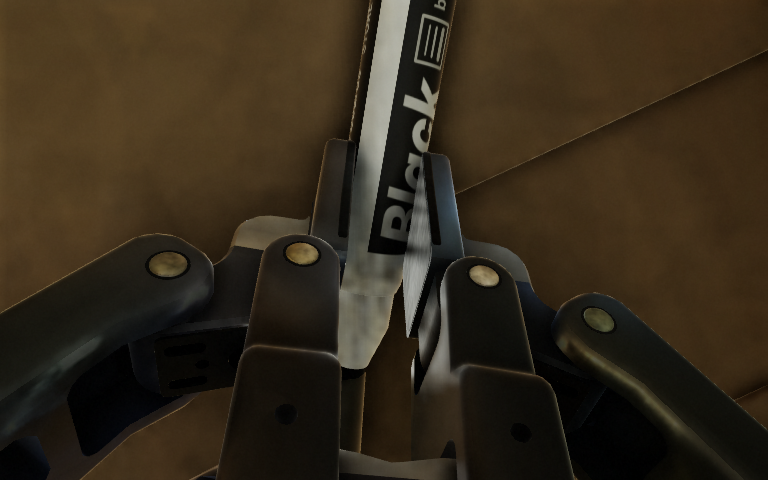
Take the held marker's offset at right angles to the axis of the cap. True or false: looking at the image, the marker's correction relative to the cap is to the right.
False
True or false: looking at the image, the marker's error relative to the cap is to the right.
True
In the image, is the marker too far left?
No
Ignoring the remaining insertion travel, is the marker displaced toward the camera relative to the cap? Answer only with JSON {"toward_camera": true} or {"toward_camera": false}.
{"toward_camera": true}
